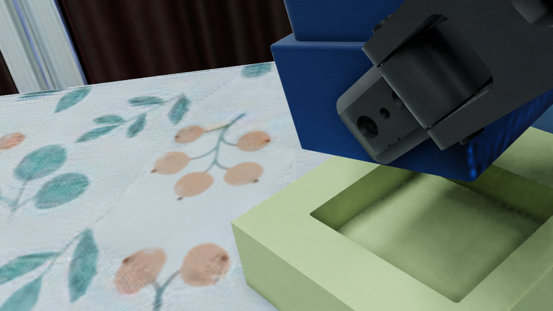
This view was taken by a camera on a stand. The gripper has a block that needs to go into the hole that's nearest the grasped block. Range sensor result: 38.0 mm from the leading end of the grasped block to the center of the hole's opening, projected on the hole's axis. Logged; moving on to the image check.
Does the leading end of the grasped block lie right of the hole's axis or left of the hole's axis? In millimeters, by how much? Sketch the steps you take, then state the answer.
Bottom at (435, 113), hole at (436, 205)
Gap along the axis ≈ 38.0 mm
Pushed straight in, it lands at (436, 206)
Its miss has a component of 0.6 px right
Scale that way ≈ 2.93 px/mm
Offset = 0.6 / 2.93 = 0.2 mm
Answer: right, 0.2 mm

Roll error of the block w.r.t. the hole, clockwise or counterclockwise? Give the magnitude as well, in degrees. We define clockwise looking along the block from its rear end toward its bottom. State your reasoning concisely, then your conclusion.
Across its bottom, its midline runs from (359, 105) to (531, 124)
Matched to the hole, that would run from (364, 102) to (527, 128)
So it's rolled about 5° counterclockwise
Answer: counterclockwise, 5 deg

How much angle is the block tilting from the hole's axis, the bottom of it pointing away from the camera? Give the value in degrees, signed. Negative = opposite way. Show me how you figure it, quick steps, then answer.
If it were straight, the block would be seen about 59° from end-on
It's seen about 65° from end-on
Its rear end leans 65 - 59 = 6° away from the camera, so its bottom points toward the camera
Answer: -6

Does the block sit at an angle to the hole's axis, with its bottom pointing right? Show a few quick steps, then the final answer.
Bottom at (435, 113)
10 mm back along its center line: (429, 85)
If it were straight, that would be at (435, 86)
The difference has a component of 5.2 px left
At about 3.33 px/mm, that's 5.2 / 3.33 = 1.6 mm
Its rear end leans asin(1.6 / 10) = 9° that way, so its bottom points right
Answer: yes

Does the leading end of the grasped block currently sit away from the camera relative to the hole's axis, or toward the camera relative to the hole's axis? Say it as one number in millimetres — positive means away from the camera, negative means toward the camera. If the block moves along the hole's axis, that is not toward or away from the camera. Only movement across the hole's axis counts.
-0.6

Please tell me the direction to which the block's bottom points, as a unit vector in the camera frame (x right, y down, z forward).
[0.29, 0.86, 0.42]

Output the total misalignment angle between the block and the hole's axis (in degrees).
10 deg
